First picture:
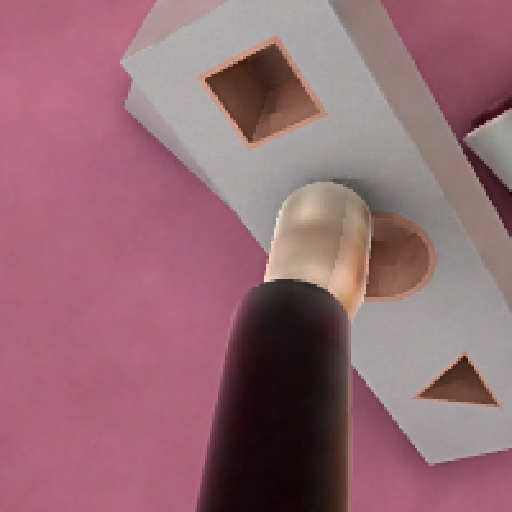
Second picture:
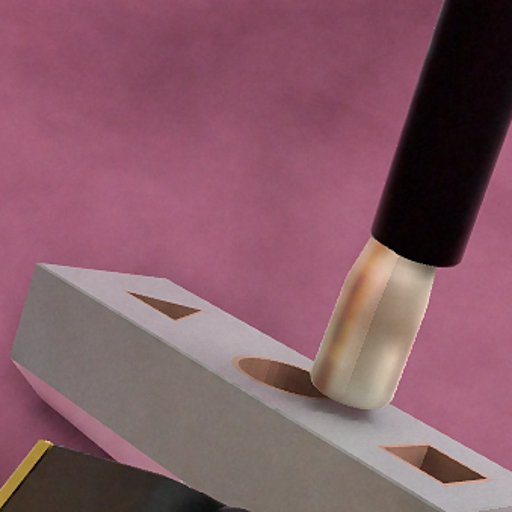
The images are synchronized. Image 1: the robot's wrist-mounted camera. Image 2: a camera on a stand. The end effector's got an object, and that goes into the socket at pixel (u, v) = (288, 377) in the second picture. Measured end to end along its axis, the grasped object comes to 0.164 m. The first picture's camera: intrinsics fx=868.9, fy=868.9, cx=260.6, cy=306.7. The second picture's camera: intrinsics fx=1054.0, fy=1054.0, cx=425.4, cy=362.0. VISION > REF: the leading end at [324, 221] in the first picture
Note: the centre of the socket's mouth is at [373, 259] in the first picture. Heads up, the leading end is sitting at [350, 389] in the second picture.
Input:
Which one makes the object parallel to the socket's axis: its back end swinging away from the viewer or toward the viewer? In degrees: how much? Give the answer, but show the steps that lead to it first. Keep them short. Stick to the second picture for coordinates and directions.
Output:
If it were straight, the object would be seen about 76° from end-on
It's seen about 63° from end-on
Its back end leans 76 - 63 = 13° toward the viewer, so its leading end points away from the viewer
Answer: Away, 13°
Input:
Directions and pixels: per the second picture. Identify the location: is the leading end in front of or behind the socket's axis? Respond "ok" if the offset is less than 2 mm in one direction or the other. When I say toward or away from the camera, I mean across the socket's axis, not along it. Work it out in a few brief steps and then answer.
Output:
The second picture: leading end at [350, 389], socket at [288, 377]
The first picture: leading end at [324, 221], socket at [373, 259]
Let g be the gap along the axis, d the offset away from the second picture's camera, and s the offset to the right in the second picture
s ≈ 17.0 mm
In the second picture it looks 2.1 mm out along the axis: 0.97 g + 0.25 d - 0.01 s = 2.1
In the first picture it looks -7.6 mm out along the axis: 0.66 g + 0.72 d - 0.23 s = -7.6
Solving: g = 4.8 mm, d = -9.5 mm
Answer: In front
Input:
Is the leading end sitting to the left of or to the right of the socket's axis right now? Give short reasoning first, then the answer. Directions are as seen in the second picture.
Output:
Leading end at [350, 389], socket at [288, 377]
Gap along the axis ≈ 4.9 mm
Pushed straight in, it lands at [344, 406]
Its miss has a component of 62.3 px to the right
Scale that way ≈ 3.67 px/mm
Offset = 62.3 / 3.67 = 17.0 mm
Answer: Right
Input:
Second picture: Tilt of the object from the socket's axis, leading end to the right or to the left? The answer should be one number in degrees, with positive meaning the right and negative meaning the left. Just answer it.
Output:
1
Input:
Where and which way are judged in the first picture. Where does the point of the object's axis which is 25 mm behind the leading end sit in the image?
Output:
[320, 273]
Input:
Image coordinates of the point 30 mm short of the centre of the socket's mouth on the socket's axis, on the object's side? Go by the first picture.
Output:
[361, 341]
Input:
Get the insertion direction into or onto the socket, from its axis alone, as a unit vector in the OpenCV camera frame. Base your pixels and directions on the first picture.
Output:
[0.18, -0.69, 0.70]
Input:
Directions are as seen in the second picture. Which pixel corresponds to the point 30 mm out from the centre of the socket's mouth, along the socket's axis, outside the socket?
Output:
[322, 276]
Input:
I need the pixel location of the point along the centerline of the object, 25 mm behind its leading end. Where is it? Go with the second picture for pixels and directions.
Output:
[378, 307]
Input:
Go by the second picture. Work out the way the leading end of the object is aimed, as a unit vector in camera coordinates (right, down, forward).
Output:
[-0.32, 0.86, 0.41]
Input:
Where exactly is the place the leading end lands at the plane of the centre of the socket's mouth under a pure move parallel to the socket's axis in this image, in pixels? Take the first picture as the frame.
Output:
[326, 209]
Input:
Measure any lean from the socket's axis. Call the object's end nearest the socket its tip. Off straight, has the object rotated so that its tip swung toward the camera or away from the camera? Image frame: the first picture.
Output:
Away from the camera
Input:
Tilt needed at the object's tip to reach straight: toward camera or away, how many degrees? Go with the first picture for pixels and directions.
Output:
Toward, 12°
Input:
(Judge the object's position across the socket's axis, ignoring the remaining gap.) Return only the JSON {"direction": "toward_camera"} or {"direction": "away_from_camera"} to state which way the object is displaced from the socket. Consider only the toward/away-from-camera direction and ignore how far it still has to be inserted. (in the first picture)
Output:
{"direction": "toward_camera"}
